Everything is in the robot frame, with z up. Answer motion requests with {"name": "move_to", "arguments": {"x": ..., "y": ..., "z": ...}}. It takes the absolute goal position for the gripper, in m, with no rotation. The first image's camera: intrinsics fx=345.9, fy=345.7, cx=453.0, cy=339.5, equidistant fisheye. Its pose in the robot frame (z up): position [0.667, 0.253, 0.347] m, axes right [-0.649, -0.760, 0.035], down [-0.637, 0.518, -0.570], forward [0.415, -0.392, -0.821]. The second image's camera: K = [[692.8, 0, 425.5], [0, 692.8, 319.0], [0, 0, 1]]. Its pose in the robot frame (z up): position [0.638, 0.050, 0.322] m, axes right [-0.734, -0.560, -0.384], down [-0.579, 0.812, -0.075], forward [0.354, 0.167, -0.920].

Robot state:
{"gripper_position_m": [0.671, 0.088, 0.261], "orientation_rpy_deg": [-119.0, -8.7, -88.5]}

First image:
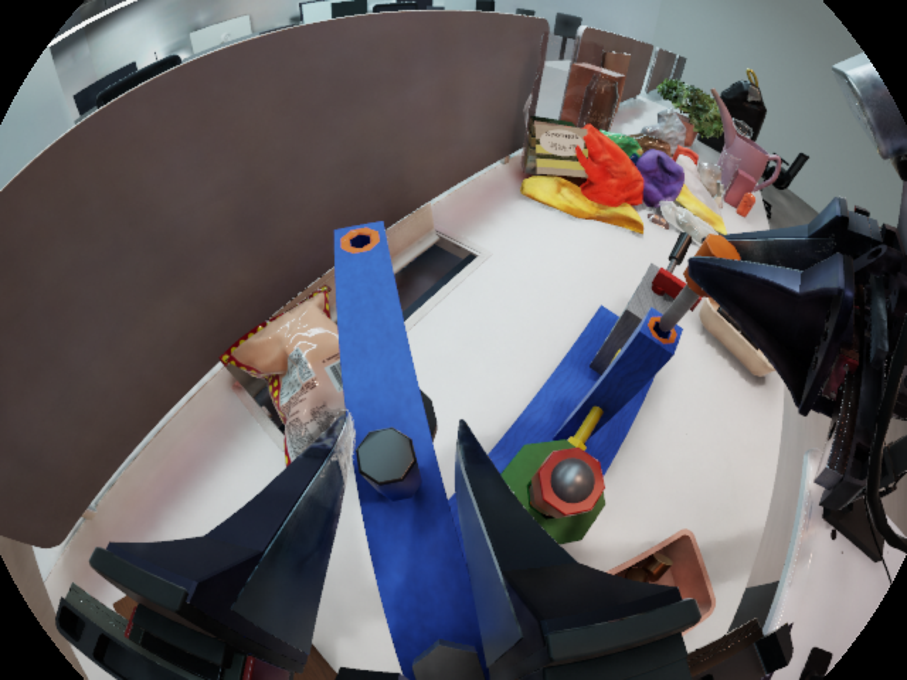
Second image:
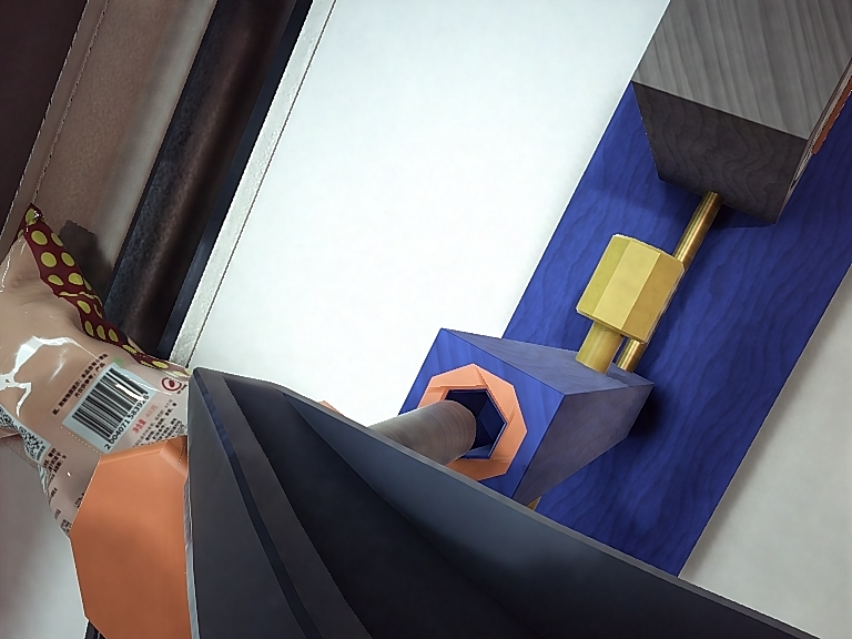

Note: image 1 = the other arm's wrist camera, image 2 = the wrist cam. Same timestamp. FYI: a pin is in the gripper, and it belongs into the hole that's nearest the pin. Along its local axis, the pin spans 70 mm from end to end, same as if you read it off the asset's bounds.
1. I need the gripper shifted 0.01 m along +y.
{"name": "move_to", "arguments": {"x": 0.671, "y": 0.098, "z": 0.261}}
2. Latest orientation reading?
[-119.0, -8.7, -88.5]
